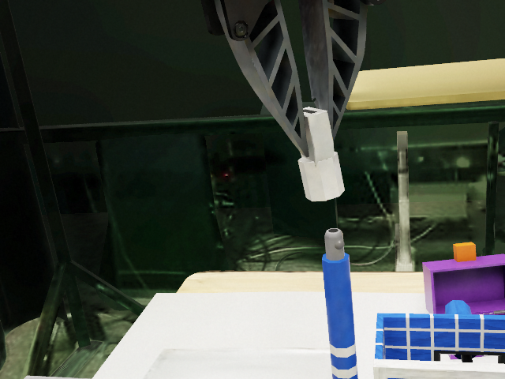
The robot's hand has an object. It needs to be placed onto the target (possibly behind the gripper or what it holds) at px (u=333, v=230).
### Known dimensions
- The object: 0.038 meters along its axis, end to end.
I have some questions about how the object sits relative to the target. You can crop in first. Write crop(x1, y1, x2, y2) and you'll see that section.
crop(260, 120, 400, 260)
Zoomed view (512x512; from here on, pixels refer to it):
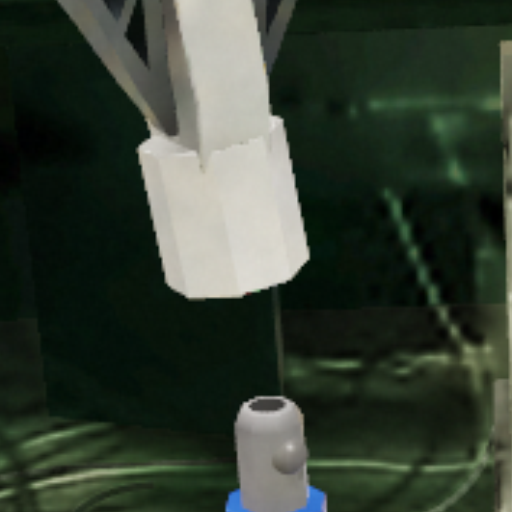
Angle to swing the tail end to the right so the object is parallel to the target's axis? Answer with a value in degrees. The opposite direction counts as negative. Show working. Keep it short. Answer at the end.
Bottom at [238, 273]
30 mm back along its center line: [189, 34]
If it were straight, that would be at [217, 31]
The difference has a component of 29.2 px to the left
At about 8.66 px/mm, that's 29.2 / 8.66 = 3.4 mm
Its tail end leans asin(3.4 / 30) = 7° that way, so its bottom points to the right
Final answer: 7
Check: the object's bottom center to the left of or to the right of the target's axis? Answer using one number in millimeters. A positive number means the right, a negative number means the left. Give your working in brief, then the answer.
Bottom at [238, 273], target at [267, 405]
Gap along the axis ≈ 17.3 mm
Pushed straight on, it lands at [249, 405]
Its miss has a component of 17.8 px to the left
Scale that way ≈ 8.19 px/mm
Offset = 17.8 / 8.19 = 2.2 mm
Final answer: -2.2
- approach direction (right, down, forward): [0.12, 0.94, 0.32]
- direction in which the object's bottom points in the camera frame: [0.23, 0.93, 0.28]
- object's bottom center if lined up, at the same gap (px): [256, 273]
